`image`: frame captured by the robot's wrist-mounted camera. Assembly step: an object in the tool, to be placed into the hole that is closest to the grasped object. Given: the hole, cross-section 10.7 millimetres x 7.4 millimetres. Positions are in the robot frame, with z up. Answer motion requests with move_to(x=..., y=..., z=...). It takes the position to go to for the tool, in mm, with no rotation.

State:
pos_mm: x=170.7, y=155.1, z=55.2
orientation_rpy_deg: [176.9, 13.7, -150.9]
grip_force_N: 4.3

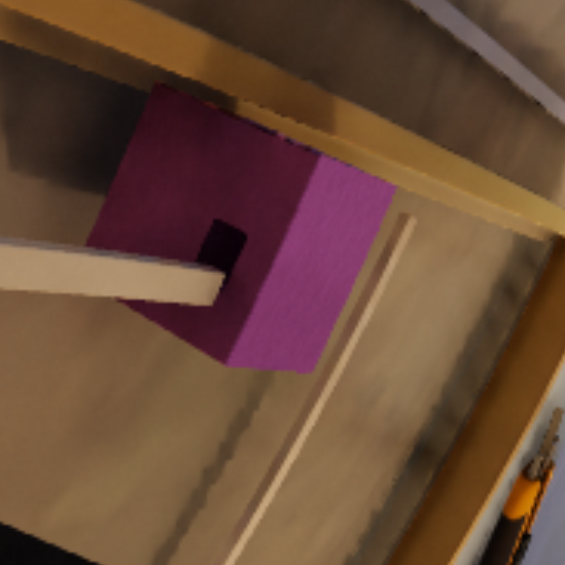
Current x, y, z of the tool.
x=170.7, y=155.1, z=55.2

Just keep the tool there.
move_to(x=170.7, y=155.1, z=55.2)
